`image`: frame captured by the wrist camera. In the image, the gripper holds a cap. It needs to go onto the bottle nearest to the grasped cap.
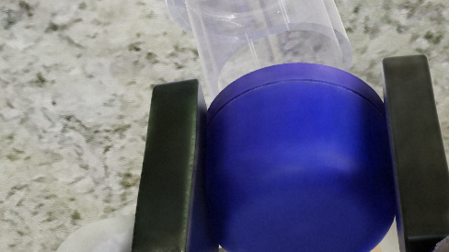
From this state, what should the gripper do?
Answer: Tilt the cap's rear end 10° right and 13° away from the camera, pivoting on its leading end. Shift the cap 2.6 mm towards the camera. Then guide it straight on.
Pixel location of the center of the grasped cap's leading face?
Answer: (295, 130)
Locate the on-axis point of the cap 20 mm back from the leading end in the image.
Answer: (300, 227)
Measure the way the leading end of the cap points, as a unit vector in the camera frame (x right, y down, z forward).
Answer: [-0.01, -0.72, 0.70]
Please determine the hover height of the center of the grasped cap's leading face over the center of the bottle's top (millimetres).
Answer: 10.2 mm
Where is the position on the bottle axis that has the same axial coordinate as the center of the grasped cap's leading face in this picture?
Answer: (295, 121)
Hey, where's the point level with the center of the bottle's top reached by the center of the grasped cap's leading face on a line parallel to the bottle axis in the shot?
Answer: (280, 82)
